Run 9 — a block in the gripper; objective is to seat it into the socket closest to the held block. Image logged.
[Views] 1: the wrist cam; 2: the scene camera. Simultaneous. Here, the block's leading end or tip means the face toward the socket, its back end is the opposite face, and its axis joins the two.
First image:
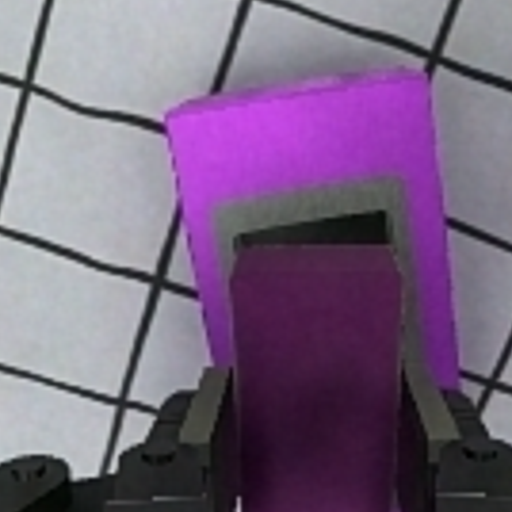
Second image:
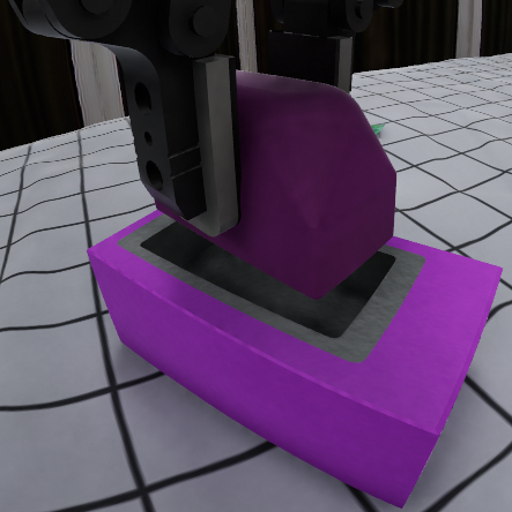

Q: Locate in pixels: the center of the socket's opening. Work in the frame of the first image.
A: (332, 365)

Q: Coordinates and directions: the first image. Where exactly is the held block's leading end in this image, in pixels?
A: (314, 387)

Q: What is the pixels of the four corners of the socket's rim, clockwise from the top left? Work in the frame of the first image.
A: (230, 232), (390, 208), (420, 480), (280, 499)

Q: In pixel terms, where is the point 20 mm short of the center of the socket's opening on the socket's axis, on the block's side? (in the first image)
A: (336, 406)

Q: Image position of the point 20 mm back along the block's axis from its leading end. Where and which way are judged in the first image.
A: (315, 434)

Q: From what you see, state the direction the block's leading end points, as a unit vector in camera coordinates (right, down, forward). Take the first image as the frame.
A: [0.03, -0.34, 0.94]

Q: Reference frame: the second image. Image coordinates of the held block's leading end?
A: (263, 222)

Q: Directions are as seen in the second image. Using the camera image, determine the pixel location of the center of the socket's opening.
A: (260, 252)

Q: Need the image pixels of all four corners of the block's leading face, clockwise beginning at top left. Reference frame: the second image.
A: (153, 209), (232, 174), (397, 236), (317, 303)

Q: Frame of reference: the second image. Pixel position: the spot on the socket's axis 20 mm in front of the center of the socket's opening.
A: (254, 184)

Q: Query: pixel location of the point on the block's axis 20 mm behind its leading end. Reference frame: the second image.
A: (257, 151)

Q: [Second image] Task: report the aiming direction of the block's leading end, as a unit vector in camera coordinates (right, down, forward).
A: [0.05, 0.90, 0.44]

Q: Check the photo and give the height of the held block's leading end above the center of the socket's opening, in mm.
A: 7

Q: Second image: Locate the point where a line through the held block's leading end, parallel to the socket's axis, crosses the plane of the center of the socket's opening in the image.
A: (265, 243)

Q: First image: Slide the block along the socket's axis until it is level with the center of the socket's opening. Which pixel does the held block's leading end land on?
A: (314, 374)

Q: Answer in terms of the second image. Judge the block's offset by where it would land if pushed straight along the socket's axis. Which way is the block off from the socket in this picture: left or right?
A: right

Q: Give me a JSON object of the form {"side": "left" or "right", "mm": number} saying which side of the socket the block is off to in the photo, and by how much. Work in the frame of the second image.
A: {"side": "right", "mm": 2}

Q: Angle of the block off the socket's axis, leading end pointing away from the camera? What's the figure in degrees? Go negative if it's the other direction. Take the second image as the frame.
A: -1

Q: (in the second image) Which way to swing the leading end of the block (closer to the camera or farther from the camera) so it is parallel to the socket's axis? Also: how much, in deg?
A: 1° farther

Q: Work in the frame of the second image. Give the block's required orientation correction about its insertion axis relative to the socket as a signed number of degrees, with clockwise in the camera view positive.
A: -8°

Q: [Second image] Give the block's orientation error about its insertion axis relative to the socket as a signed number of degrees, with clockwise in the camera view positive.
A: 8°

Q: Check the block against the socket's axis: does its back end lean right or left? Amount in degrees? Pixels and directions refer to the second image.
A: 0°

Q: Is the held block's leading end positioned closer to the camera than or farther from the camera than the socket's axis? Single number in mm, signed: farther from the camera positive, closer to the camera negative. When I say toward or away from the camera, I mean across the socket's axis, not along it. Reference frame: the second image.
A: 4

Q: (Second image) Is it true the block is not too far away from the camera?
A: No
